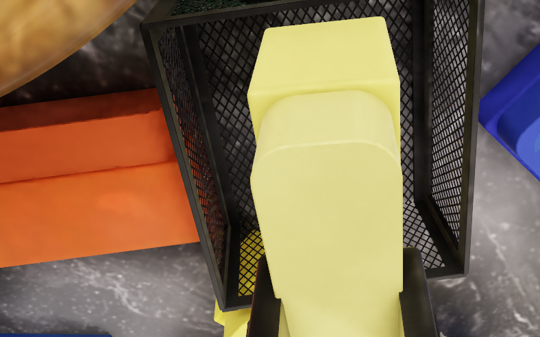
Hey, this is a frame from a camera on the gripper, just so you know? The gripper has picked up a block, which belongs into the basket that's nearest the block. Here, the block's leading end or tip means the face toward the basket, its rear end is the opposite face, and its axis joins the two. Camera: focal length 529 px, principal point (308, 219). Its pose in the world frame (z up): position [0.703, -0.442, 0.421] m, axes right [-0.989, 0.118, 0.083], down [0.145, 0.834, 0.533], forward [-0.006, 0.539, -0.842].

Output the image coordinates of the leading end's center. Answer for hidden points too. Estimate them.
(337, 174)

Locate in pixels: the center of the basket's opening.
(331, 171)

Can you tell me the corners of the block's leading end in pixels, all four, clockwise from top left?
(263, 27), (385, 15), (390, 278), (305, 283)

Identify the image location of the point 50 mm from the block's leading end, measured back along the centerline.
(340, 291)

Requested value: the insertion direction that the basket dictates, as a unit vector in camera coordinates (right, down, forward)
[-0.08, -0.53, 0.84]

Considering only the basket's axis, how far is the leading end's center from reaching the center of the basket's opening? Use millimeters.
12 mm

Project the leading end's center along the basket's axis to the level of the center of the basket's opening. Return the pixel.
(333, 157)

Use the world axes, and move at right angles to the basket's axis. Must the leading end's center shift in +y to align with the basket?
Yes

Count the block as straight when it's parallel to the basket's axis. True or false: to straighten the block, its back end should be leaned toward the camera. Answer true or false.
true

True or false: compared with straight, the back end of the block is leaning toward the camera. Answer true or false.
false

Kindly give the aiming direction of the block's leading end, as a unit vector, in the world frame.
[-0.13, -0.10, -0.99]

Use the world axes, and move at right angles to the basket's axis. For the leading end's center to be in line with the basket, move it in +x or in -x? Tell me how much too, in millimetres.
+x, 1 mm

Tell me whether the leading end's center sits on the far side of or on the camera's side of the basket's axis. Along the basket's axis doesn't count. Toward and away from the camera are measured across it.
Camera's side

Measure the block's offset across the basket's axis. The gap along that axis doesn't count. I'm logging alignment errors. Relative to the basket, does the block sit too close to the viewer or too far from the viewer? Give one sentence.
It sits too close to the viewer.

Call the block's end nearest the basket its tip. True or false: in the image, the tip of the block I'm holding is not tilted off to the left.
True

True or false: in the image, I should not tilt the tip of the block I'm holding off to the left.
False

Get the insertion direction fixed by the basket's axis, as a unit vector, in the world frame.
[0.00, 0.00, -1.00]

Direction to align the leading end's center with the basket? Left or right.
Left

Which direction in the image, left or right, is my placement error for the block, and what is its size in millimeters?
Right, 2 mm

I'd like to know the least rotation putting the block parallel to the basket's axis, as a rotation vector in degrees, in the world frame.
[6, -7, 0]

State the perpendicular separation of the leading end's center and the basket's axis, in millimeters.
5 mm

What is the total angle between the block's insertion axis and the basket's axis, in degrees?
9°
